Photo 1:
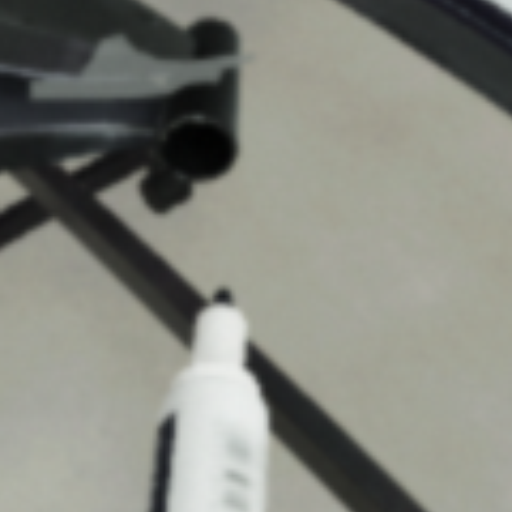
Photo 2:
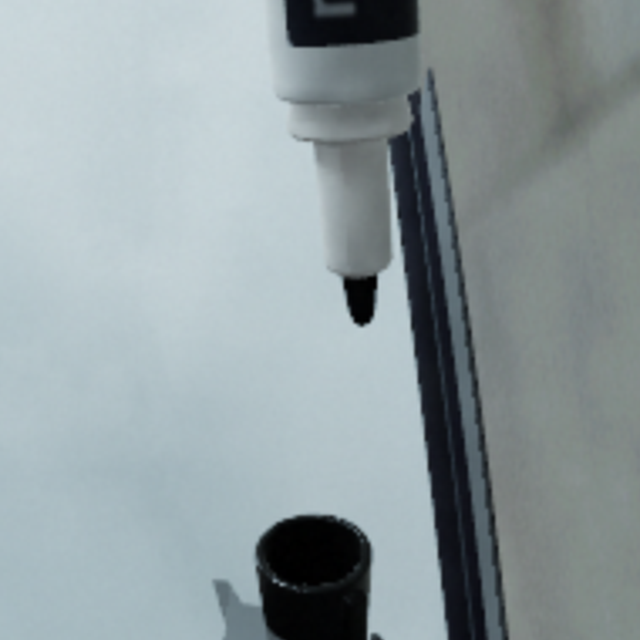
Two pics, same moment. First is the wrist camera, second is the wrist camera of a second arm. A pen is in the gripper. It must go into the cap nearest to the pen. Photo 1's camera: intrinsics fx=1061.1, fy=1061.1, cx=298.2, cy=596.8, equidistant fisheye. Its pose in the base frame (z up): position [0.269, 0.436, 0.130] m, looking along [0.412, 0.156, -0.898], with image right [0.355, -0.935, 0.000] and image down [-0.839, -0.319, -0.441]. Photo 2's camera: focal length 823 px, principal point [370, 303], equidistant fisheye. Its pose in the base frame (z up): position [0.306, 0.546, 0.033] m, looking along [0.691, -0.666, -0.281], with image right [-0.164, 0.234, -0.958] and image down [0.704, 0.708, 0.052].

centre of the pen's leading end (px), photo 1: [223, 290]
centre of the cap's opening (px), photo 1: [195, 150]
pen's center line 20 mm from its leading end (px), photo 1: [216, 379]
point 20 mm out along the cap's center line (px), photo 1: [185, 226]
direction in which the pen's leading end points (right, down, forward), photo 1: [0.00, -0.83, 0.55]
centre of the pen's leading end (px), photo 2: [362, 324]
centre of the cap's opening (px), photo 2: [313, 550]
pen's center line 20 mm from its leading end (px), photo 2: [351, 151]
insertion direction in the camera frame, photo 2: [-0.02, 0.90, 0.43]
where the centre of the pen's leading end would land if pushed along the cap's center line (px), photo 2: [360, 510]
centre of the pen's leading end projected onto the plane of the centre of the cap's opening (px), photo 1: [232, 184]
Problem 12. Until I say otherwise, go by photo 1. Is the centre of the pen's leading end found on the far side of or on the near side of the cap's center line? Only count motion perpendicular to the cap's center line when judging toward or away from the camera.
far side
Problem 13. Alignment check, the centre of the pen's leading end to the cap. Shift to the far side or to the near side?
near side
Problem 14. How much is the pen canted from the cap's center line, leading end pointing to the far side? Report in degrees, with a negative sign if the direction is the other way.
+4
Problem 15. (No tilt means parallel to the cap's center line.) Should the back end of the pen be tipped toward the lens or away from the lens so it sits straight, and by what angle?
Away from the lens, 4°
